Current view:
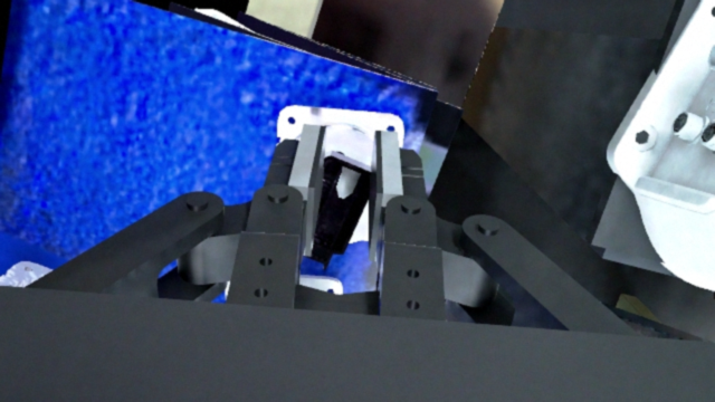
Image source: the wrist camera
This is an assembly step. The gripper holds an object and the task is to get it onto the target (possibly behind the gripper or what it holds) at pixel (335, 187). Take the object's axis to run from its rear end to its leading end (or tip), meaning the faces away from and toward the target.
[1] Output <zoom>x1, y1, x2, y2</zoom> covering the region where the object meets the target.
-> <zoom>240, 130, 460, 350</zoom>
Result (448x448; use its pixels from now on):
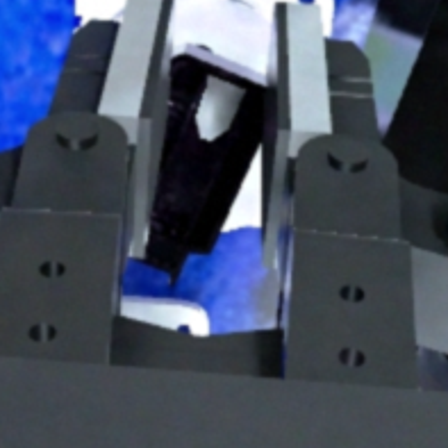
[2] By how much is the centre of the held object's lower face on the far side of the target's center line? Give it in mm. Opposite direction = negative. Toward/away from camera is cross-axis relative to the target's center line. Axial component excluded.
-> 3.2
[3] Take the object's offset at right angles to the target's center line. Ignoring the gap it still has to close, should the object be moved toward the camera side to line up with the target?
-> Yes
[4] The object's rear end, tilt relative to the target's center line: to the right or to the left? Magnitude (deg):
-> 0°
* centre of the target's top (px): x=194, y=117
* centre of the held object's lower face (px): x=187, y=155
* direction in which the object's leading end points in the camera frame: [0.00, -0.29, 0.96]
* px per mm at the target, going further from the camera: 5.9
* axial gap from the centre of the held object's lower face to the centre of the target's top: 11.3 mm
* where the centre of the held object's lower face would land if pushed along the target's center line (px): x=190, y=136
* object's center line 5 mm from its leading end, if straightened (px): x=186, y=164
